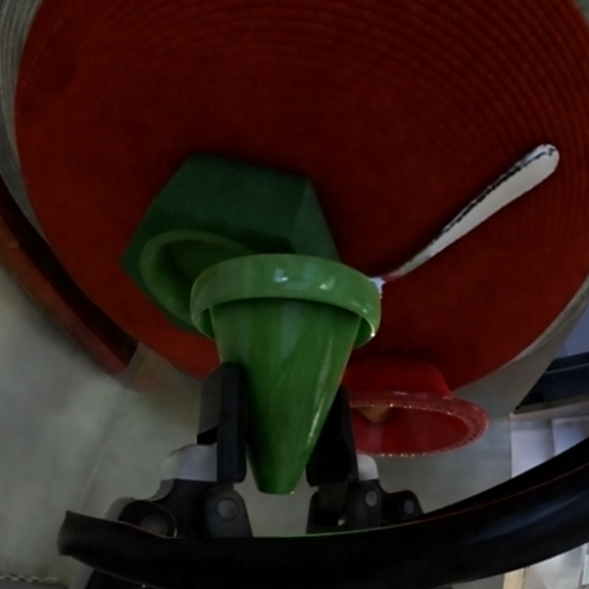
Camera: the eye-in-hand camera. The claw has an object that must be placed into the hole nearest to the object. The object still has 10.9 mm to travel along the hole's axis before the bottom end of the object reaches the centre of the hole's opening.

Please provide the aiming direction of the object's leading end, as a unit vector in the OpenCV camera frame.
[0.05, -0.85, 0.52]

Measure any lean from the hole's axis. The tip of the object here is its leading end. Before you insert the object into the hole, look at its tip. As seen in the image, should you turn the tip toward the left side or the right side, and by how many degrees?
The right side, 13 degrees

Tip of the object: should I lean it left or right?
Right.

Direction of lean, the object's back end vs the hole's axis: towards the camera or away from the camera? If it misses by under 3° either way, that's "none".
Away

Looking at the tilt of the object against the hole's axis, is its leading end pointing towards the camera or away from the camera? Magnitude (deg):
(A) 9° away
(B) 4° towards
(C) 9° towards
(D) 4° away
C

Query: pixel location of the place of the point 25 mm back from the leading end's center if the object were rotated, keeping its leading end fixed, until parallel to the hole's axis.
x=269, y=358

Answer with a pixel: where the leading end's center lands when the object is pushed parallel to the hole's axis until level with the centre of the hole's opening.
x=292, y=278

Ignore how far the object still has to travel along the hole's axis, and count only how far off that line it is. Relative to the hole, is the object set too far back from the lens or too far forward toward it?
Too far forward toward the lens, 31.4 mm.

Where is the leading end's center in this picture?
x=286, y=300

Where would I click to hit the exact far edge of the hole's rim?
x=209, y=329
